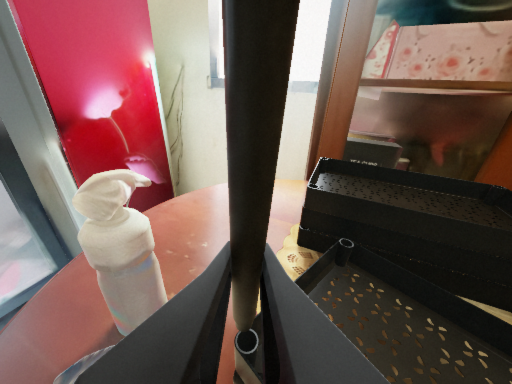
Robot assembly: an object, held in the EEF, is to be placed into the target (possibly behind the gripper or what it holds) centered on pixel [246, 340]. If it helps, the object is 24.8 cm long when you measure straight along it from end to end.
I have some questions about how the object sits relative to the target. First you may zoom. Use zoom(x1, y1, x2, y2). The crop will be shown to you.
zoom(200, 260, 310, 370)
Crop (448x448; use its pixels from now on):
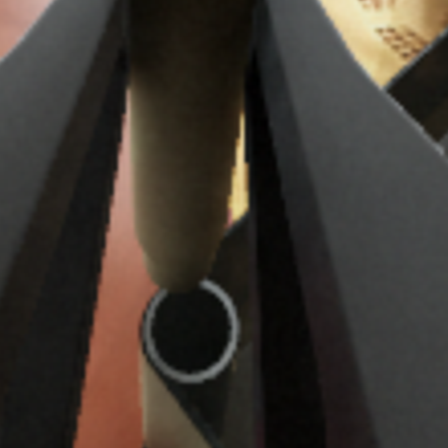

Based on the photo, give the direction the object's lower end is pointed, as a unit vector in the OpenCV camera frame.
[-0.06, 0.78, 0.62]

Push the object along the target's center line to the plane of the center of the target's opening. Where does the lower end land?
[177, 272]

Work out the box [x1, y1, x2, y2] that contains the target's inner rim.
[152, 286, 229, 371]

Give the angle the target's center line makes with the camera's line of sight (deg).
27°

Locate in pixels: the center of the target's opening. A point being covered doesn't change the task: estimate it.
[191, 327]

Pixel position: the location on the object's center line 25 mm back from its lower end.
[181, 196]

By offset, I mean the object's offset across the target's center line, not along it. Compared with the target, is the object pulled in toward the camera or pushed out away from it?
Pushed out

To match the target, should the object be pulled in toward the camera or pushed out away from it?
Pulled in

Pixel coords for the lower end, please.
[178, 252]

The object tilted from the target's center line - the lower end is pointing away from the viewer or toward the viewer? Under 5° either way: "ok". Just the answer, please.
Away

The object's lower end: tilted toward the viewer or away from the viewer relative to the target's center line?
Away

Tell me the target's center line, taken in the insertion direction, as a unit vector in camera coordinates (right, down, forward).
[-0.06, 0.89, 0.44]
